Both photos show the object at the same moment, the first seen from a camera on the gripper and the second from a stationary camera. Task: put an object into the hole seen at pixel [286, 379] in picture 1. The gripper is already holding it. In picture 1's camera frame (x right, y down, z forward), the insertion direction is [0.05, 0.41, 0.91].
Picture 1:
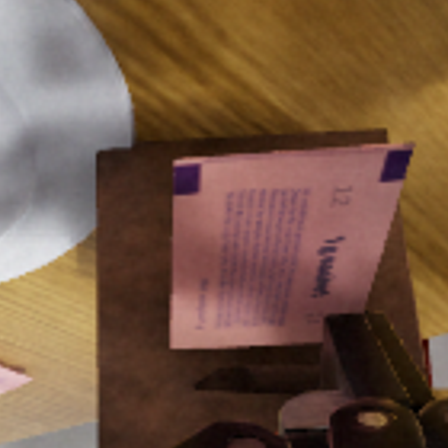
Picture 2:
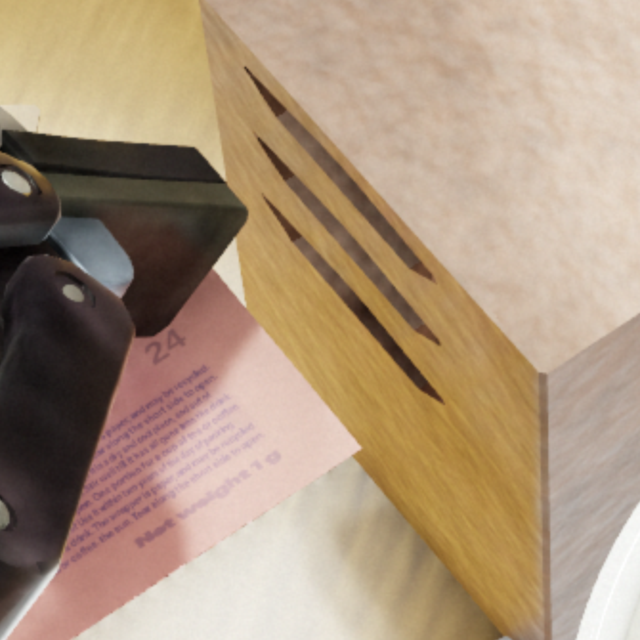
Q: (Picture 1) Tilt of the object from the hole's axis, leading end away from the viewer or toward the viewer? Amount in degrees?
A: Toward, 5 degrees

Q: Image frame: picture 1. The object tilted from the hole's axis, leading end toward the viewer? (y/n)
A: Yes

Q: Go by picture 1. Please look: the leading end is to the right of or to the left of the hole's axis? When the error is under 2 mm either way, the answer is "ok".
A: Left

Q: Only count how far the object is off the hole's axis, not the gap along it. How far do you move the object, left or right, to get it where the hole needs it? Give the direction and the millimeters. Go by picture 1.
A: 6.2 mm right

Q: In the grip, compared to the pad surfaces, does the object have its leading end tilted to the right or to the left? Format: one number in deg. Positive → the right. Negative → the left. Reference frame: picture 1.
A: -1
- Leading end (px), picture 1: [262, 345]
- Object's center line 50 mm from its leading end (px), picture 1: [288, 197]
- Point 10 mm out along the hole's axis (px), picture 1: [291, 363]
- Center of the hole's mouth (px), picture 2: [345, 239]
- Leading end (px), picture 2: [277, 344]
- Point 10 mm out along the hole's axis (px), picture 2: [277, 282]
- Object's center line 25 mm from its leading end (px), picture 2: [105, 460]
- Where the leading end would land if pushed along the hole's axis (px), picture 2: [374, 281]
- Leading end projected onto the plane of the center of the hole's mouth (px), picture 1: [257, 369]

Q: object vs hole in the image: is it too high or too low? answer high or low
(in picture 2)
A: low

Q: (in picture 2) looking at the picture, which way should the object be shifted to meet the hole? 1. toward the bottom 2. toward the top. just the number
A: 2
